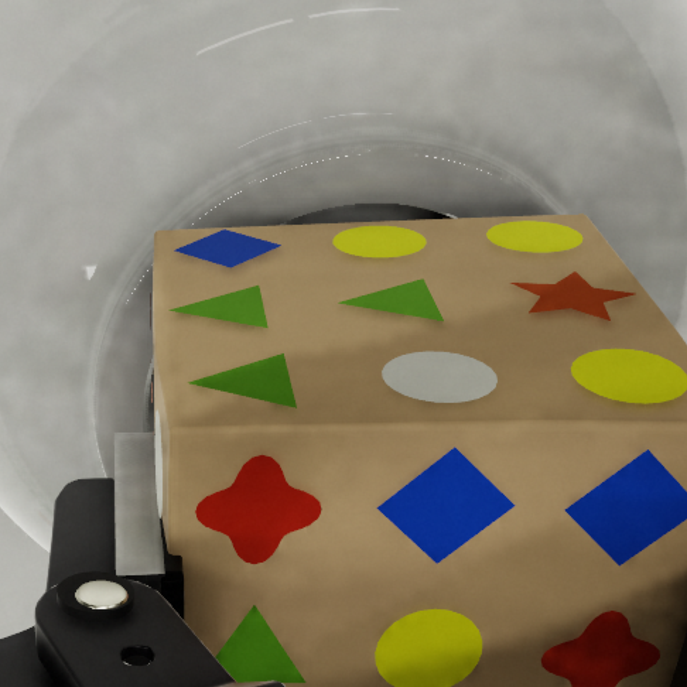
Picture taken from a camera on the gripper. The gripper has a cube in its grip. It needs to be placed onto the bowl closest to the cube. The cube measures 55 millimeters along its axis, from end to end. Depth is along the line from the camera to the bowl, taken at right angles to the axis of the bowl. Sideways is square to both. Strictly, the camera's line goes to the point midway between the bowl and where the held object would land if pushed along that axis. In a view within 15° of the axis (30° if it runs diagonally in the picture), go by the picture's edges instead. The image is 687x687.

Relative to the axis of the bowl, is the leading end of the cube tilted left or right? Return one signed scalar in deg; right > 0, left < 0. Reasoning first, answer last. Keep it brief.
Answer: Leading end at (350, 411)
50 mm back along its center line: (418, 627)
If it were straight, that would be at (424, 628)
The difference has a component of 4.4 px left
At about 9.64 px/mm, that's 4.4 / 9.64 = 0.5 mm
Its tail end leans asin(0.5 / 50) = 1° that way, so its leading end points right
=> 1

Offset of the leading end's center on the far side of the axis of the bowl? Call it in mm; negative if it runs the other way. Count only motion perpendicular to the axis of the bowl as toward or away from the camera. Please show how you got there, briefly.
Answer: Leading end at (350, 411), bowl at (352, 411)
Gap along the axis ≈ 7.1 mm
Pushed straight on, it lands at (342, 388)
Its miss has a component of 25.3 px closer to the camera
Scale that way ≈ 6.2 px/mm
Offset = 25.3 / 6.2 = 4.1 mm
=> -4.1

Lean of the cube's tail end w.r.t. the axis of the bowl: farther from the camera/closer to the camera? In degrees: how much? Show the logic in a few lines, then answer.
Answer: If it were straight, the cube would be seen about 29° from end-on
It's seen about 29° from end-on
Its tail end leans 29 - 29 = 0°
=> 0°

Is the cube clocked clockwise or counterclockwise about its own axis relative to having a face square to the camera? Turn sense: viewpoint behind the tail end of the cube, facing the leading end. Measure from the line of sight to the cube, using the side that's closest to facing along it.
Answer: Clockwise
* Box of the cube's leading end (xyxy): [151, 209, 584, 579]
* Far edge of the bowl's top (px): (417, 605)
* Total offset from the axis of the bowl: 4.1 mm
